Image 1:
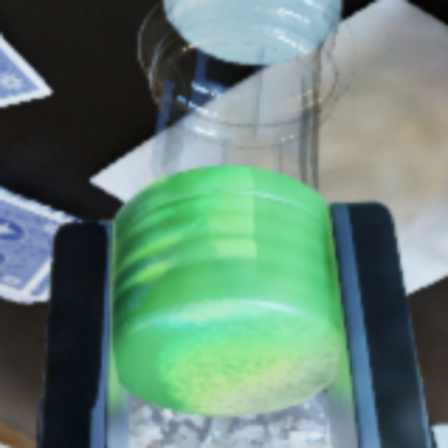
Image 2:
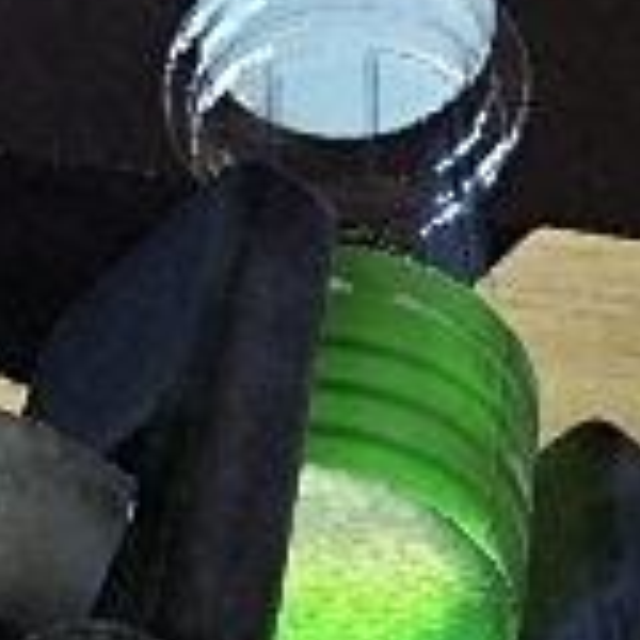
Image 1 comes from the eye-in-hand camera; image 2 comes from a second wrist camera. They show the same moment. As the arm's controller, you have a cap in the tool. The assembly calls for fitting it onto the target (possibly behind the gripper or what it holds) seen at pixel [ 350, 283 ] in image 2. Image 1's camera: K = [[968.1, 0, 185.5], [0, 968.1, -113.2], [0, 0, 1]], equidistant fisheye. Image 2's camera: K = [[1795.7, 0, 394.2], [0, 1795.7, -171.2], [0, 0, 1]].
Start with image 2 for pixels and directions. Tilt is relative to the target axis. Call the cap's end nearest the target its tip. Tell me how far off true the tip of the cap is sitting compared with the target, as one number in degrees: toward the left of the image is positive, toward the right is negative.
-9°
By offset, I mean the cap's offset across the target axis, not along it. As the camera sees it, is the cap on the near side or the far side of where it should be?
the far side
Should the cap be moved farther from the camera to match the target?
No
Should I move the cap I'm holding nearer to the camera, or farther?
I should move it nearer.
